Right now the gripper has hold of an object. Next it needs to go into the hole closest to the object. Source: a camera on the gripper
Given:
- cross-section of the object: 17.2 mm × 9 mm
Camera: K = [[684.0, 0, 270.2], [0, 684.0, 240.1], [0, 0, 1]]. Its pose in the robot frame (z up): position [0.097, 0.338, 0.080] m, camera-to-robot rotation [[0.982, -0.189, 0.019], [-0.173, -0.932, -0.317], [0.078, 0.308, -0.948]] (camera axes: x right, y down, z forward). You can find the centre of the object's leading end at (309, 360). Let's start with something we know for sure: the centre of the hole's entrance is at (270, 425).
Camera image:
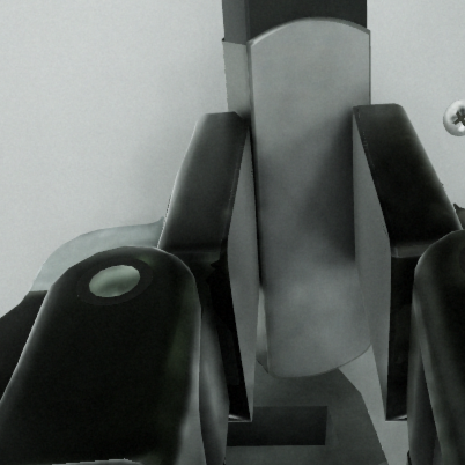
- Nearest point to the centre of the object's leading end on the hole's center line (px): (271, 396)
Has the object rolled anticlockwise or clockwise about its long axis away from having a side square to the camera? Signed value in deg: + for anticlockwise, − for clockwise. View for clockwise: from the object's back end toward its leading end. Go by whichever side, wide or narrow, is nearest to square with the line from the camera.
26
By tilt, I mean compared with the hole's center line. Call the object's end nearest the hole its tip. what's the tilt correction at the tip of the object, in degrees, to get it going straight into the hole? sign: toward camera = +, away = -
+4°
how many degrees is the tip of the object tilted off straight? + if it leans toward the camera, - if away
-4°
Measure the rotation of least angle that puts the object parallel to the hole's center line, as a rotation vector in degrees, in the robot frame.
[-3, 1, -6]
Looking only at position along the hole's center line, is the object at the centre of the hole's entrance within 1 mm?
No
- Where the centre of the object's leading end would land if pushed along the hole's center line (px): (308, 387)
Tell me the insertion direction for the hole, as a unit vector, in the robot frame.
[-0.21, -0.98, 0.00]
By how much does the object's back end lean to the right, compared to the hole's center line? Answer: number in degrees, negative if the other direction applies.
-5
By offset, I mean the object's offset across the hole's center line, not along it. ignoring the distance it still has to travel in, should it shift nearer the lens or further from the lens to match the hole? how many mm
nearer the lens, 11.1 mm
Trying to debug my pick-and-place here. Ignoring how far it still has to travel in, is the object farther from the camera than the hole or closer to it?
Farther
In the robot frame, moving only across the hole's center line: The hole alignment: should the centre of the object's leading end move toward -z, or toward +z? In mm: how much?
10.3 mm +z
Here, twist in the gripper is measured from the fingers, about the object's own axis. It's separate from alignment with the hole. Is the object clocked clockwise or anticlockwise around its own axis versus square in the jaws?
Anticlockwise
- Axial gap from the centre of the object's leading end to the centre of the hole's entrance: 4.6 mm
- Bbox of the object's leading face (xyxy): [253, 336, 367, 388]
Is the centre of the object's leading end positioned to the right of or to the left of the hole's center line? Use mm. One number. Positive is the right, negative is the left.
5.3
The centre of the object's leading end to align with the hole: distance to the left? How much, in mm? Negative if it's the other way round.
5.3
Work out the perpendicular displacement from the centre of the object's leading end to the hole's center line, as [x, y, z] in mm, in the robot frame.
[-6.6, 1.4, 10.3]
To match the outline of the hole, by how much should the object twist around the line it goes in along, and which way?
Clockwise, 20°.
